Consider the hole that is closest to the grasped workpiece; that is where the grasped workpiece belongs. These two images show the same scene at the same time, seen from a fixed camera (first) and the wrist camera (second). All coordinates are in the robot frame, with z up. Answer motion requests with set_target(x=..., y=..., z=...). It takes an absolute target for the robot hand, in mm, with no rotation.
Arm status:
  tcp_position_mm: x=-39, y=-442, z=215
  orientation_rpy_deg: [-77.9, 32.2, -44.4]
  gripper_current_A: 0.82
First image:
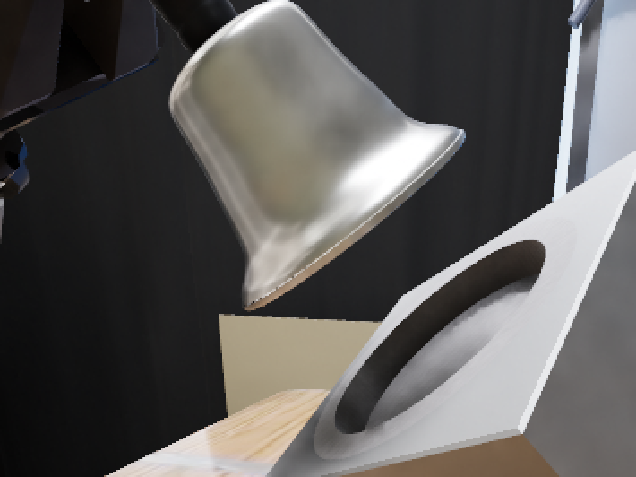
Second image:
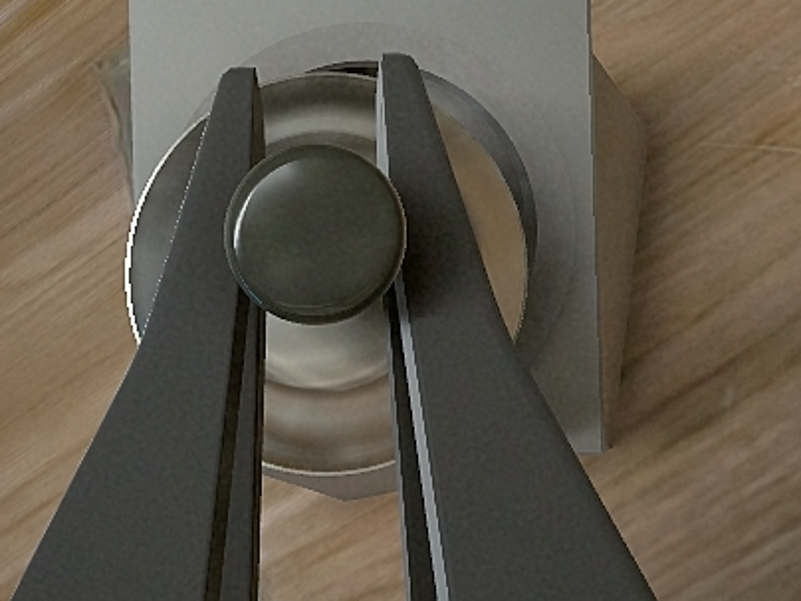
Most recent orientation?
[-77.9, 32.2, -44.4]
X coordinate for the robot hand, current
-39
